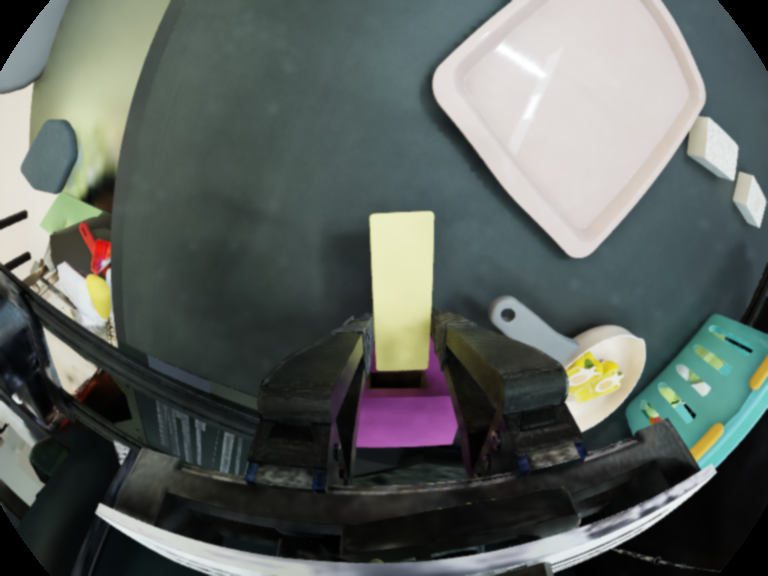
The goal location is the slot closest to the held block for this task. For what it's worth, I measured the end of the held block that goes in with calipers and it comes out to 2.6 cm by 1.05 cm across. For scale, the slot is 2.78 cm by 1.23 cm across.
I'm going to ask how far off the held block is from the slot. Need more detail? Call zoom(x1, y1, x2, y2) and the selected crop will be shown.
zoom(260, 190, 530, 460)
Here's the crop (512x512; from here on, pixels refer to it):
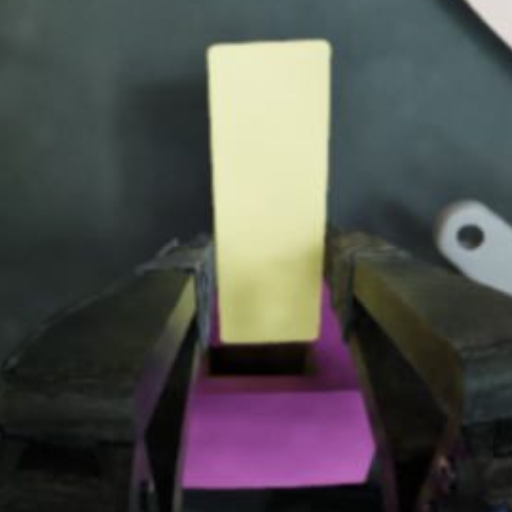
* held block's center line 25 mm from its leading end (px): [268, 250]
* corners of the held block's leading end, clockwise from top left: [221, 324], [313, 321], [318, 342], [220, 345]
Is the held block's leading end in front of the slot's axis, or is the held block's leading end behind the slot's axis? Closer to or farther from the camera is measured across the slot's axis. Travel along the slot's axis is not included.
behind
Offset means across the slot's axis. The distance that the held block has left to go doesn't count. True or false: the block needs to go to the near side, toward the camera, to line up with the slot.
True
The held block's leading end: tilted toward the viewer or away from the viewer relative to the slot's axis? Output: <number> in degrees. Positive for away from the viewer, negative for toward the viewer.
-5
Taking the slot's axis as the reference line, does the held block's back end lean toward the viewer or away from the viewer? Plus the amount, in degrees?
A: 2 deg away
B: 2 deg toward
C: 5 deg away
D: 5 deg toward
C
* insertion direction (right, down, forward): [-0.03, 0.90, 0.43]
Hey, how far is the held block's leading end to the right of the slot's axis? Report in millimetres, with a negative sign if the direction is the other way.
2.0
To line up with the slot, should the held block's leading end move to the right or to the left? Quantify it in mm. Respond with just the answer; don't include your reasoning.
2.0 mm left
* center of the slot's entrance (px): [259, 360]
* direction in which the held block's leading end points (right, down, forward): [0.03, 0.94, 0.34]
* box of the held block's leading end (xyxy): [220, 321, 318, 345]
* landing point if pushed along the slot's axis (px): [266, 357]
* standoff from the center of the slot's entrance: 8.7 mm
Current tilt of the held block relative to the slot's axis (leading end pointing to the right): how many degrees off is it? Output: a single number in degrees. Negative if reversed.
4
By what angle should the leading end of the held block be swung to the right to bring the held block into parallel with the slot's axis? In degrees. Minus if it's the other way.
-4
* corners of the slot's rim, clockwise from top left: [209, 346], [306, 345], [312, 374], [208, 376]
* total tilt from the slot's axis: 6 deg
